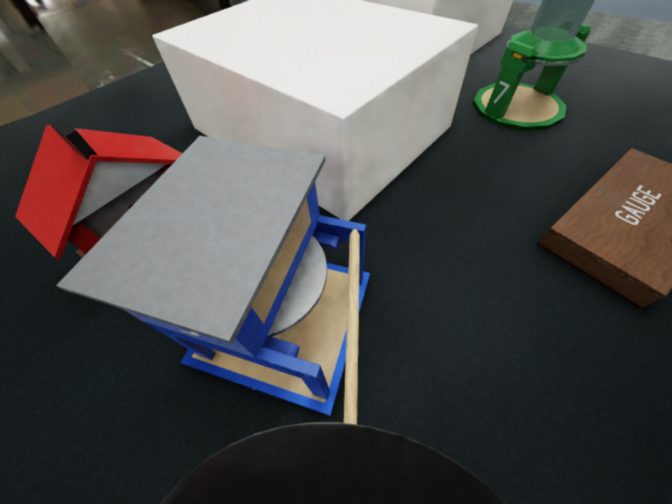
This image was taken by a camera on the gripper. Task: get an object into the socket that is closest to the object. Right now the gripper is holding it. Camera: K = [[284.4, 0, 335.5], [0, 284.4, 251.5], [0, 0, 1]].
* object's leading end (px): [354, 229]
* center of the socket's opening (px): [351, 236]
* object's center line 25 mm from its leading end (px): [354, 257]
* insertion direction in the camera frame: [0.29, -0.80, 0.52]
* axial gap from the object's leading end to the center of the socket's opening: 5.2 mm
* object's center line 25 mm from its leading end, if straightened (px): [346, 254]
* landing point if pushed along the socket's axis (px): [356, 225]
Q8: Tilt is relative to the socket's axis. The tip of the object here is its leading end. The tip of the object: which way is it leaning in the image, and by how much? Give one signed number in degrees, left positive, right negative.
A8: 15°
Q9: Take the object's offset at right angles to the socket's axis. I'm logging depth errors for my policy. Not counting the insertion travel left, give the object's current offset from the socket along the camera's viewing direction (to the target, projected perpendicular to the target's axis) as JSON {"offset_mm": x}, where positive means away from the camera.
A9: {"offset_mm": -18.0}
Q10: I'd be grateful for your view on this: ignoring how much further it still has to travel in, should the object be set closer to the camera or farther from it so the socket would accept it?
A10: farther
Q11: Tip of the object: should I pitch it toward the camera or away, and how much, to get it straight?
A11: Away, 4°
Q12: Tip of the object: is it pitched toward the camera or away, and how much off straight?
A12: Toward, 4°
